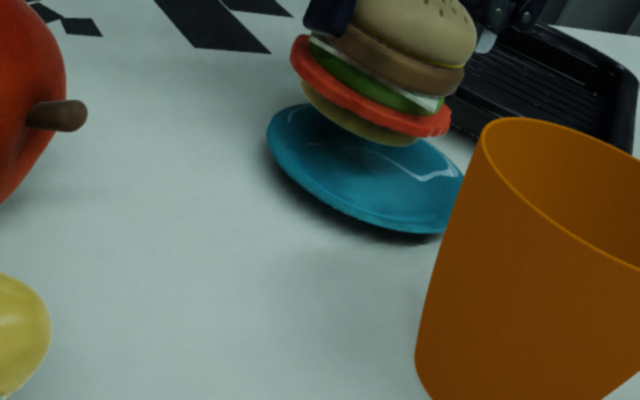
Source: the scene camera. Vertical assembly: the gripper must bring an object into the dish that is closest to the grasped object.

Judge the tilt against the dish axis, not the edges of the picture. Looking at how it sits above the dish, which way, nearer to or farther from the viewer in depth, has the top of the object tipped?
Away from the viewer
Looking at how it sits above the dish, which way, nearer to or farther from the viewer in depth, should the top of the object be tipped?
Toward the viewer
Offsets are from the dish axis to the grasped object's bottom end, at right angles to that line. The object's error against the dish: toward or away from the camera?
Away
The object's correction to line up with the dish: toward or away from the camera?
Toward
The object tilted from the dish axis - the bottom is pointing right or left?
Left
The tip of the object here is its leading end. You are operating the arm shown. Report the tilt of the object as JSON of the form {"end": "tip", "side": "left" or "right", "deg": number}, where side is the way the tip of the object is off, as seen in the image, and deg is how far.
{"end": "tip", "side": "left", "deg": 4.7}
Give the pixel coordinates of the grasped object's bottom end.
[356, 112]
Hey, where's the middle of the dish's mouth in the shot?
[373, 160]
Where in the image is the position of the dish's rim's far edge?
[387, 123]
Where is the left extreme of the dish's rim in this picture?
[279, 120]
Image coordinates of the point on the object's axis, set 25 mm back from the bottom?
[381, 64]
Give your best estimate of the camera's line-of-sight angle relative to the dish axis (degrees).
64.0
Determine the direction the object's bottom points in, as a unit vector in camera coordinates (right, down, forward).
[-0.42, 0.79, 0.44]
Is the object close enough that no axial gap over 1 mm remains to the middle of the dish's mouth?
No
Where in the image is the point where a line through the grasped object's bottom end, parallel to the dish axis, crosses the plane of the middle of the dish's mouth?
[348, 132]
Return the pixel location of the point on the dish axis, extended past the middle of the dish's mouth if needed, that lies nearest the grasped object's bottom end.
[382, 140]
